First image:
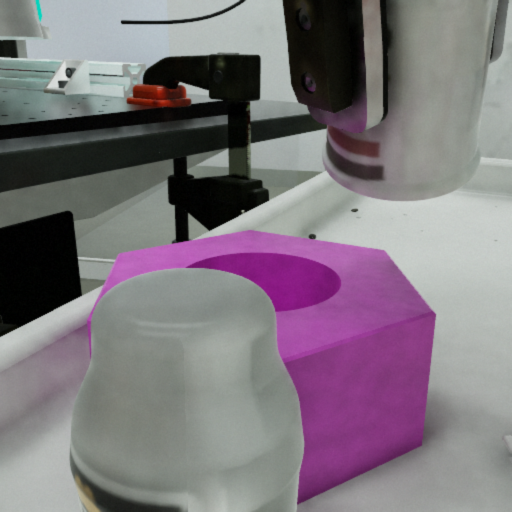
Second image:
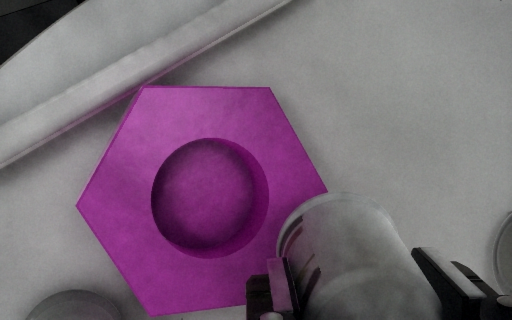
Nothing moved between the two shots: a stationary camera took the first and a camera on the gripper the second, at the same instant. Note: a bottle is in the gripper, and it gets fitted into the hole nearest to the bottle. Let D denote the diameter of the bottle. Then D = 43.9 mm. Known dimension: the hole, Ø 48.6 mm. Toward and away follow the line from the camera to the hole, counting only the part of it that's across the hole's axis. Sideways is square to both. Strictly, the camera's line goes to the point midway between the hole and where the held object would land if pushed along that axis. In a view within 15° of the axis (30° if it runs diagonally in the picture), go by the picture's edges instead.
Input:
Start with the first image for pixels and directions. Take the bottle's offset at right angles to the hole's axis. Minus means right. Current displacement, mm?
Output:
-39.2 mm
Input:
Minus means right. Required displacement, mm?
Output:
39.2 mm
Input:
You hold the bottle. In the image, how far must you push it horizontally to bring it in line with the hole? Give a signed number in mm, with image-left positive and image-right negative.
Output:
+39.2 mm
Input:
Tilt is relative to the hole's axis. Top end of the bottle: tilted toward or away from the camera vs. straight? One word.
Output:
toward
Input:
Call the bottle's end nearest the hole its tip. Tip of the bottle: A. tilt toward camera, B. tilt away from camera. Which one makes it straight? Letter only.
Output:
A
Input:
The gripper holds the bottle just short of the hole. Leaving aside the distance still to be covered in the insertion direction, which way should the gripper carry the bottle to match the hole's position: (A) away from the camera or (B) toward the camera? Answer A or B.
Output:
B
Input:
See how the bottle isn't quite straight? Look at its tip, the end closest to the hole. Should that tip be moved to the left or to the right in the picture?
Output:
Left
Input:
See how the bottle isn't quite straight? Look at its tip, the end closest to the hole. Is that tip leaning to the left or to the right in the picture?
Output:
Right
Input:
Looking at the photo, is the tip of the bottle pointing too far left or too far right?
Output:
It's pointing too far right.
